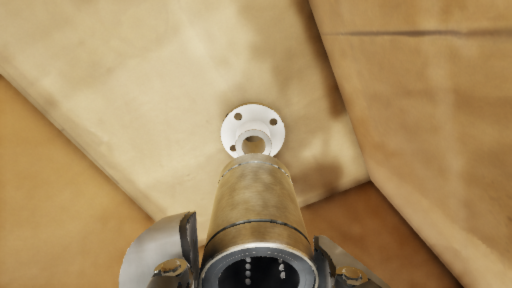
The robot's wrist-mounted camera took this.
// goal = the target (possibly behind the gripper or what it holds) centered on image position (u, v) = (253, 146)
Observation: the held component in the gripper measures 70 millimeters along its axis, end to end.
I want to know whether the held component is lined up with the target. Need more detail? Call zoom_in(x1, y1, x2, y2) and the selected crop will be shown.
zoom_in(110, 8, 390, 288)
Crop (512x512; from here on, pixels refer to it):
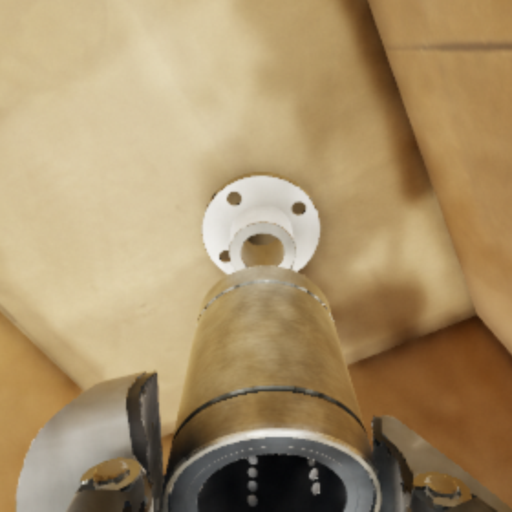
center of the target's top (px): (262, 253)
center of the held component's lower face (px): (264, 322)
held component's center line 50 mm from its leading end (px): (269, 433)
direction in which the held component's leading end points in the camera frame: [-0.03, -0.45, 0.89]
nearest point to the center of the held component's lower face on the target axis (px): (264, 283)
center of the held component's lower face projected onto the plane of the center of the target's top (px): (262, 289)
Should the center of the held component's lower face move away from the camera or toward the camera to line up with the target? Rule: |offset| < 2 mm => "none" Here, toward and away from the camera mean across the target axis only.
toward
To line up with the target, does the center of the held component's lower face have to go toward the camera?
yes
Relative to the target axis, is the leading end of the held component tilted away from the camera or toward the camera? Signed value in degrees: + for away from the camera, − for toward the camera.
0
